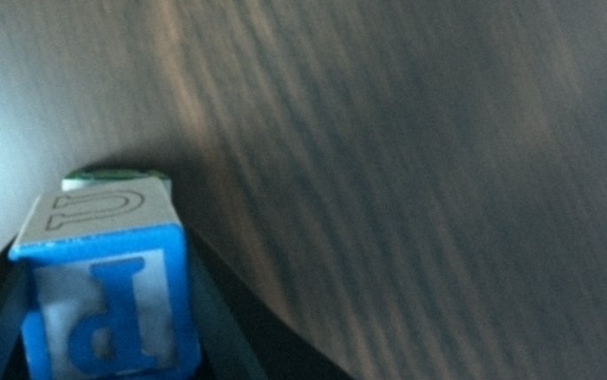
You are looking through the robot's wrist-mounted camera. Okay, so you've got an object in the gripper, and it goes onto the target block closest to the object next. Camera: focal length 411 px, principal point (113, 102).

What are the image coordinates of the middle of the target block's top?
(116, 233)
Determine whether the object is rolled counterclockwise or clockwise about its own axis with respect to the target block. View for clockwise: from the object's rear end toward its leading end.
Counterclockwise
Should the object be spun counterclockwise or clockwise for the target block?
Clockwise
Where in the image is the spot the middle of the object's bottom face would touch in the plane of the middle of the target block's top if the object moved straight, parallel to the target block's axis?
(107, 233)
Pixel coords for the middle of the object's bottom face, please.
(107, 243)
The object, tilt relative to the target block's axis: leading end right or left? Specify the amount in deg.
0.2° right
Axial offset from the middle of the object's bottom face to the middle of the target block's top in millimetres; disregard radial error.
Hard to tell from nearly end-on: probably 1 to 14 mm. A look from the side would settle it.
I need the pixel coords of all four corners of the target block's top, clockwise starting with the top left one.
(62, 176), (170, 176), (172, 291), (60, 291)
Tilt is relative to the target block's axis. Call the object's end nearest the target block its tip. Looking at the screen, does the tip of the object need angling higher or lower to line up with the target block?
Lower
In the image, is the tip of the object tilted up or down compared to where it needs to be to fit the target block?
up
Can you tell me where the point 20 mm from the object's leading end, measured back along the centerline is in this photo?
(107, 287)
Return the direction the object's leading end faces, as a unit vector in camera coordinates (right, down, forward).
[-0.02, -0.09, 1.00]
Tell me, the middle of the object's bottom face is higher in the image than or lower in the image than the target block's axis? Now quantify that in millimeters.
0 mm
